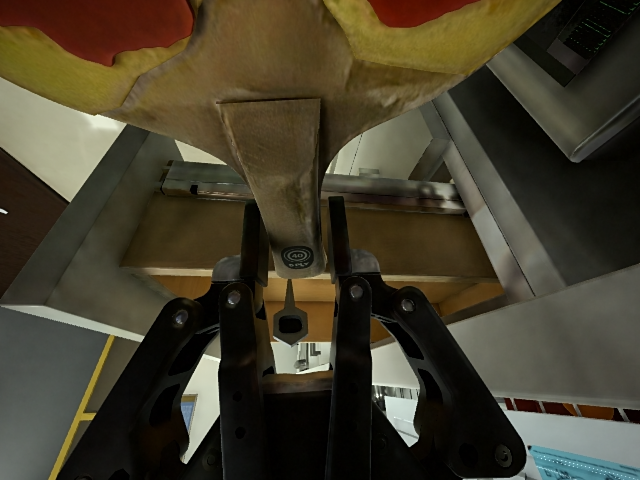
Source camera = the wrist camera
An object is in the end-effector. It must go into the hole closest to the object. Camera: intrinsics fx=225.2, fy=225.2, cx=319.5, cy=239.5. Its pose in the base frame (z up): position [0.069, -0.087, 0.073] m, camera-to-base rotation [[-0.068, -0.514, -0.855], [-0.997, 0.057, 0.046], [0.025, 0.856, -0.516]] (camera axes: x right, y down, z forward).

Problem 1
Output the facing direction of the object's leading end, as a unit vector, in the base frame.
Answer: [-1.00, 0.08, 0.00]
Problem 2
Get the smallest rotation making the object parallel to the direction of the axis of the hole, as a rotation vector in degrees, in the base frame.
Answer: [0, 0, -6]
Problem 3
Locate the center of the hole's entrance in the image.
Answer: [290, 324]
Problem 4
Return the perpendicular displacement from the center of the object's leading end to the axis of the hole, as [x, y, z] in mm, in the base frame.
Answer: [1.3, 7.4, -1.2]
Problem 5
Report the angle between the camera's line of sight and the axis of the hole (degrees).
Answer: 11 deg
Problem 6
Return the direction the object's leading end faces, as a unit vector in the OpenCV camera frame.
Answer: [-0.01, 0.52, 0.86]
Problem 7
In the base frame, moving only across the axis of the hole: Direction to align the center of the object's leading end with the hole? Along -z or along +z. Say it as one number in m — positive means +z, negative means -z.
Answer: -0.0012
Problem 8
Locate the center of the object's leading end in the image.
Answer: [301, 261]
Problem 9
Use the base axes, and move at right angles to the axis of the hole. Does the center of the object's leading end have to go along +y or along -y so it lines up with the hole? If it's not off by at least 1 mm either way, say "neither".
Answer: +y
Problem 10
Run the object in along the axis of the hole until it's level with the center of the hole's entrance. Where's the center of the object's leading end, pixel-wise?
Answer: [295, 324]
